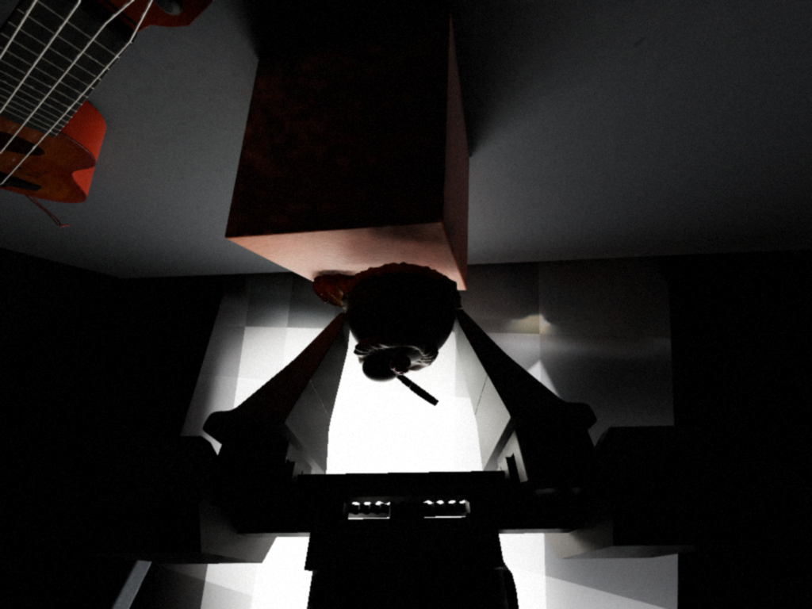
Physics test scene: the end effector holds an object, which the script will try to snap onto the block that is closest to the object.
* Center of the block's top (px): (368, 269)
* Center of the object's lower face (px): (402, 299)
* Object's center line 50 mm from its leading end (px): (400, 388)
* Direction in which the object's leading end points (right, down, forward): [0.00, -0.84, 0.54]
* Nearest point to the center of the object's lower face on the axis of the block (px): (365, 296)
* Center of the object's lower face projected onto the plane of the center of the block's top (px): (403, 271)
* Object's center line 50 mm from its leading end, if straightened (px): (395, 392)
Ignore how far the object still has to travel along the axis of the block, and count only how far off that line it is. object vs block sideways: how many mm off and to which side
20.2 mm, right
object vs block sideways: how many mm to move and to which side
20.2 mm, left
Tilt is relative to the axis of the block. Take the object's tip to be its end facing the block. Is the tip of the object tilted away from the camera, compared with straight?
Yes
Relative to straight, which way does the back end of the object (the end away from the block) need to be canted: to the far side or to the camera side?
Far side
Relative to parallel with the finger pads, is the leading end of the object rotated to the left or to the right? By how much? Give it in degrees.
Right, 1.1°
